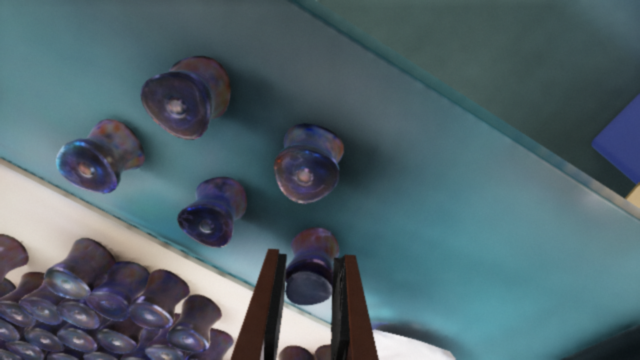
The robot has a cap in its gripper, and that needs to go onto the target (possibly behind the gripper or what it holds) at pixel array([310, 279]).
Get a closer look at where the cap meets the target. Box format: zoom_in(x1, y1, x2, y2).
zoom_in(240, 230, 350, 340)
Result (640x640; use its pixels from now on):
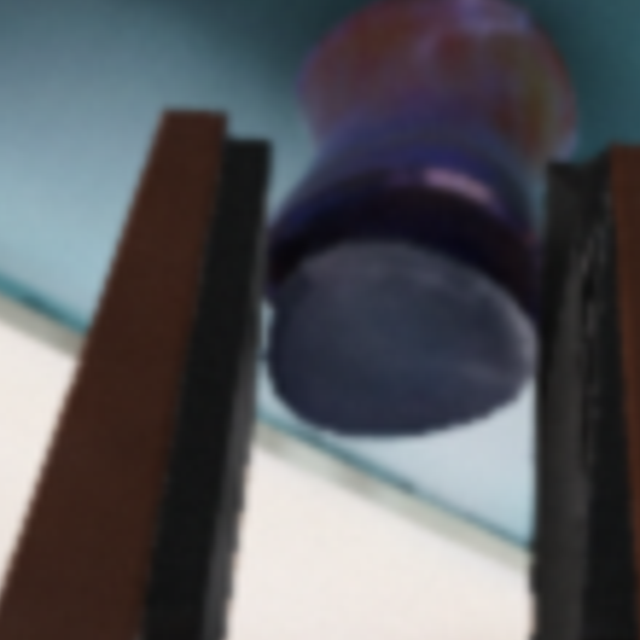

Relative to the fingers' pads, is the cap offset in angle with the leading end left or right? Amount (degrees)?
Unclear from this view: somewhere between 19° left and 24° right. A closer look or another angle would help.

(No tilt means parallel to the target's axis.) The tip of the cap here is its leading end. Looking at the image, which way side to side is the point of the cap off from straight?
Left

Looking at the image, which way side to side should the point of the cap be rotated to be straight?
Right

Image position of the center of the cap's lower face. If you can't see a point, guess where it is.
(395, 337)

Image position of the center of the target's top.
(409, 286)

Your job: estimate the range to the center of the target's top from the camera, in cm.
15.4 cm

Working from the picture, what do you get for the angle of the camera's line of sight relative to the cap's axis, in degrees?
48°

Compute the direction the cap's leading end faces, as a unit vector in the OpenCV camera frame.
[0.02, -0.50, 0.87]

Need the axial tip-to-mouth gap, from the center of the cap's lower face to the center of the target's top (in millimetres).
4.7 mm

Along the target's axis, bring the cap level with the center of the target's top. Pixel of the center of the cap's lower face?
(404, 287)
